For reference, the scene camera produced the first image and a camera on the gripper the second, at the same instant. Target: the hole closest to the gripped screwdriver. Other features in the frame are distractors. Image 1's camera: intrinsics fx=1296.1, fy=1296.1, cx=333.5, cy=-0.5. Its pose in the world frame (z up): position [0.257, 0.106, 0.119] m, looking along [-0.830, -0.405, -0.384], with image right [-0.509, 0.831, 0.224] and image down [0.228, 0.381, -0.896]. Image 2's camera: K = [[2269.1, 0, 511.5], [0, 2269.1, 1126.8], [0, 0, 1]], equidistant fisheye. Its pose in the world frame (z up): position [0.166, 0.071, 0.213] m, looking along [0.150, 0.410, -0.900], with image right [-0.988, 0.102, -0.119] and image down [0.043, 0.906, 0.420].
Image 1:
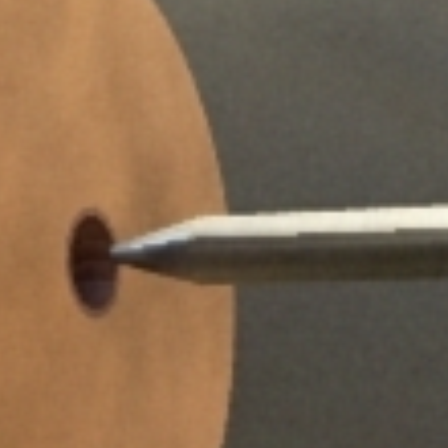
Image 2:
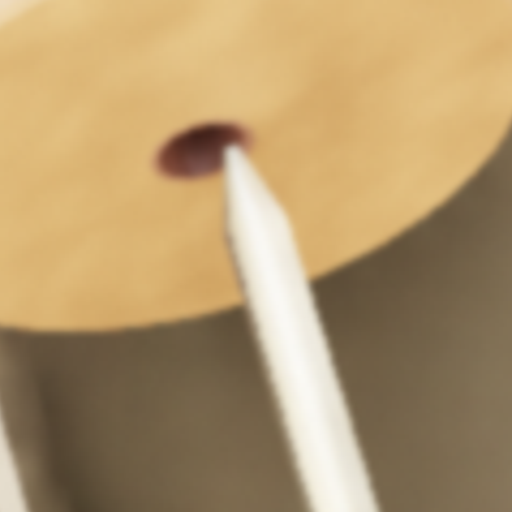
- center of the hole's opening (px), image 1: (94, 262)
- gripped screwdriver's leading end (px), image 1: (114, 254)
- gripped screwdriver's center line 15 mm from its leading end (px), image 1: (342, 246)
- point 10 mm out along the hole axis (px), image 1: (244, 245)
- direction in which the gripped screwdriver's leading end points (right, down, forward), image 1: [-0.95, 0.09, 0.31]
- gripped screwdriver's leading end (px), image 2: (231, 149)
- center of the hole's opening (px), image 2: (203, 150)
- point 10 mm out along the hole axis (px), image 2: (243, 279)
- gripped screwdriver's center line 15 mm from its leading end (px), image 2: (293, 354)
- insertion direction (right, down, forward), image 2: [-0.30, -0.95, 0.12]
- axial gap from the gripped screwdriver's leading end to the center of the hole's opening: 0.5 mm
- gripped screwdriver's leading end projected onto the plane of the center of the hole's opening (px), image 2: (229, 143)
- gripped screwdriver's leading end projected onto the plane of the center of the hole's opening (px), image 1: (107, 255)
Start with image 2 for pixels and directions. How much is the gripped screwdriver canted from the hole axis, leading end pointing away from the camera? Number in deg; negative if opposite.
-4
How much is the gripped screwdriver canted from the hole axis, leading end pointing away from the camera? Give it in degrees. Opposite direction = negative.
-4
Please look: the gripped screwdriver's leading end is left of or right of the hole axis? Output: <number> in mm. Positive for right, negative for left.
1.7
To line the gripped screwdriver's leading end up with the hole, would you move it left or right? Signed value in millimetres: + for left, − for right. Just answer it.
1.7
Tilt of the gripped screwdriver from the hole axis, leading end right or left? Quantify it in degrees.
right, 1°
